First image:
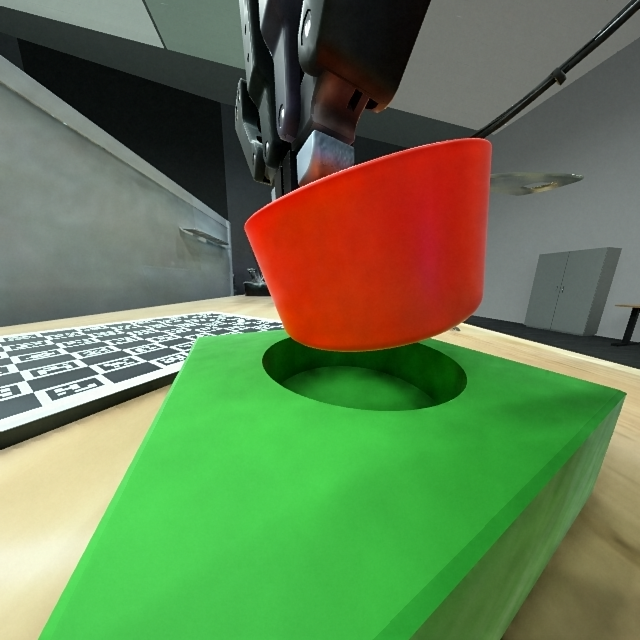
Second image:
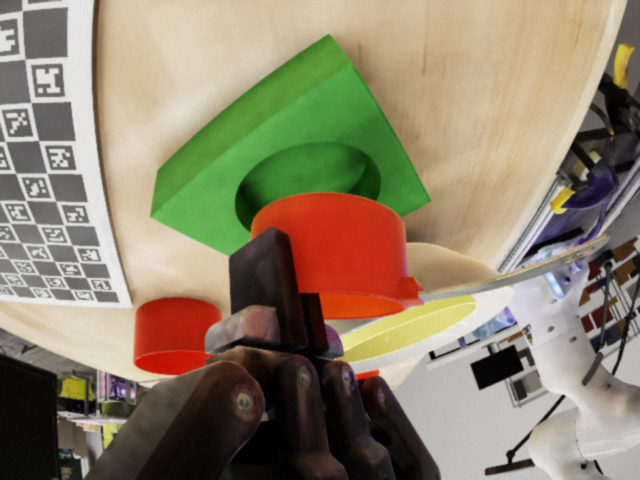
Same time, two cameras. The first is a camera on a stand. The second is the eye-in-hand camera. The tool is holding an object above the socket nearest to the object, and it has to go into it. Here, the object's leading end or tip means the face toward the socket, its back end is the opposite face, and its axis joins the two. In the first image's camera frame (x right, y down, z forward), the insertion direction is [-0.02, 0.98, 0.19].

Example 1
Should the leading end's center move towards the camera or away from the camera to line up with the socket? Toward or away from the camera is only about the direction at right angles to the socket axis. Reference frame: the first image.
Towards
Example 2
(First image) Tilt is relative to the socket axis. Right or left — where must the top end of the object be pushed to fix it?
It must be pushed to the right.
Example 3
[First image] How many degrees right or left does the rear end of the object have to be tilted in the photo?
13° right.
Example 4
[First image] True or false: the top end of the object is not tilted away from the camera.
True
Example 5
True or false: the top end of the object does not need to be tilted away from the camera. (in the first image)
False
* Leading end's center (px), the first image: [369, 307]
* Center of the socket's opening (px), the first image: [355, 352]
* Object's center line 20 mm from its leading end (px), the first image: [359, 249]
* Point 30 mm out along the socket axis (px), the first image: [359, 268]
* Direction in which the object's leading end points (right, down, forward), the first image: [0.25, 0.90, 0.36]
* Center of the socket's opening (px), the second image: [310, 200]
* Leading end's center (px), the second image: [328, 227]
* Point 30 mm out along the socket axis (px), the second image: [325, 258]
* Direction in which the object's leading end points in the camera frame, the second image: [0.03, -0.93, 0.37]
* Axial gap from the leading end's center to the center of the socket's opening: 16.8 mm
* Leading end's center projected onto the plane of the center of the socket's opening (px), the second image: [319, 196]
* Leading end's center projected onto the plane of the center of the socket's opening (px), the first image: [366, 351]
